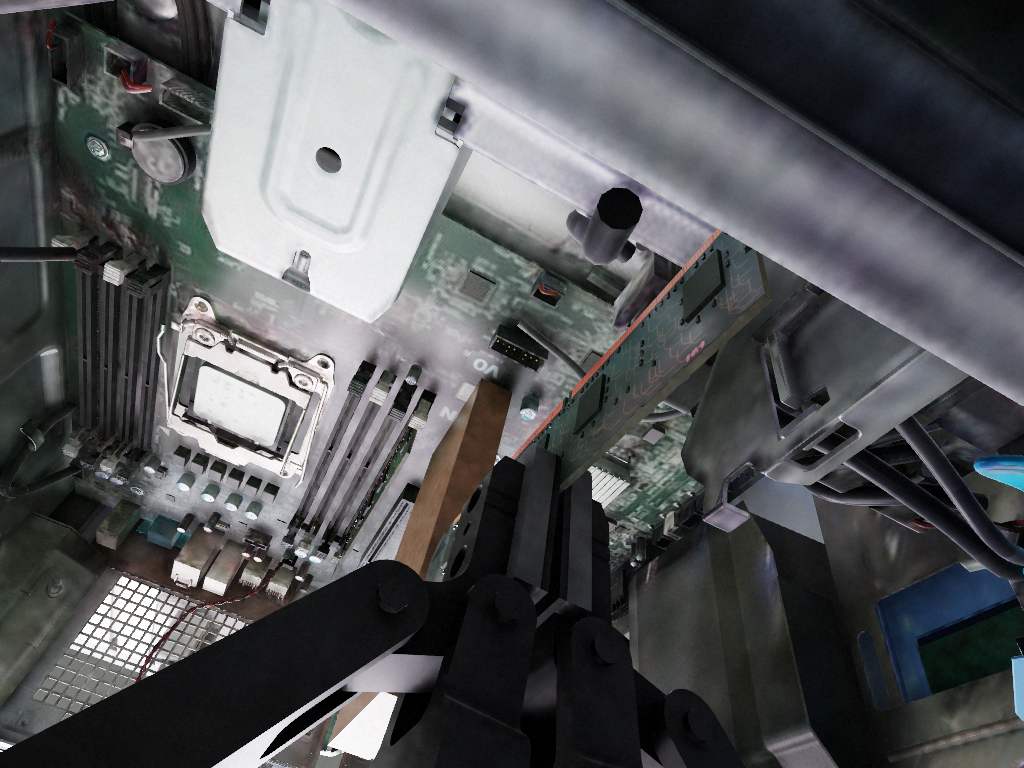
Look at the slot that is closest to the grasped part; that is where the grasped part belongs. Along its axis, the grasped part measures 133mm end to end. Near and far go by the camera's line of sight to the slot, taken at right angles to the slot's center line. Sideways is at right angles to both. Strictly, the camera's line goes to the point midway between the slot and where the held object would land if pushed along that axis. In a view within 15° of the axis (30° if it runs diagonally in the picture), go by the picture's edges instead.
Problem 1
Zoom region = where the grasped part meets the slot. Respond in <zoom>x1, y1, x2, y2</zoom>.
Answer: <zoom>310, 328, 750, 768</zoom>
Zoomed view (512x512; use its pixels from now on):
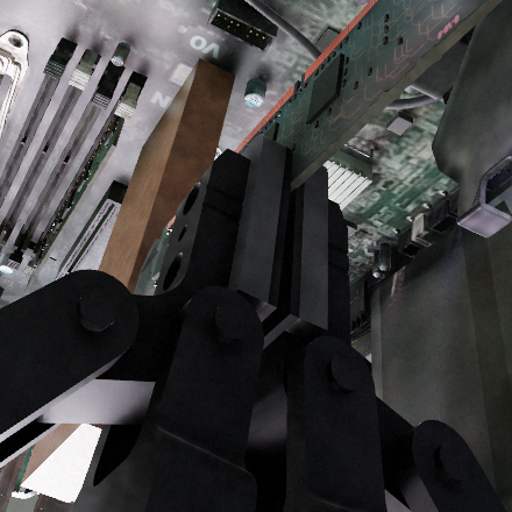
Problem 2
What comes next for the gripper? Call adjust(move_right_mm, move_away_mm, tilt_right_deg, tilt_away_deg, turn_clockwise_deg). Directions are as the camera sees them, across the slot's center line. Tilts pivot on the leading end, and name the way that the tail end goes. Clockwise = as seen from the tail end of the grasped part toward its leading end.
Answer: adjust(1.8, 1.9, -2, 1, 0)
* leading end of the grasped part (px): x=150, y=277
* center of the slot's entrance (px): x=143, y=297
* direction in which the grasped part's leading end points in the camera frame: [-0.46, 0.59, 0.66]
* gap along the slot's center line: 13 mm
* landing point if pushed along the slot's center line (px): x=133, y=298
